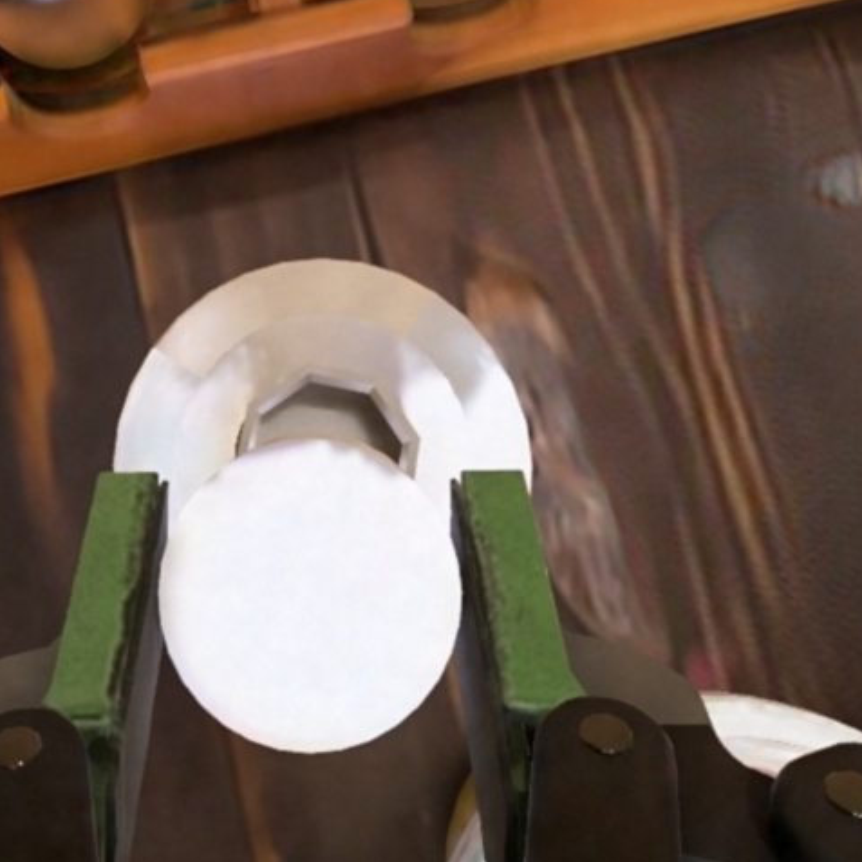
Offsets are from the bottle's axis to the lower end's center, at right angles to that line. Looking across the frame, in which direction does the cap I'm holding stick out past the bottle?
To the left.
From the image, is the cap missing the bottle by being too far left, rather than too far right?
Yes
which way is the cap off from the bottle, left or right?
left
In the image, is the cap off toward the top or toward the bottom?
Bottom
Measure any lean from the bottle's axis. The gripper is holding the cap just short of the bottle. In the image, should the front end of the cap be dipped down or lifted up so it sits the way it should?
down
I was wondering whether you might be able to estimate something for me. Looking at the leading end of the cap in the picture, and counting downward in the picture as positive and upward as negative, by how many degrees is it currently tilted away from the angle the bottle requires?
-4.3°
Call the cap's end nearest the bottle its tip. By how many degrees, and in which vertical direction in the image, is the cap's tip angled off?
4.3° up
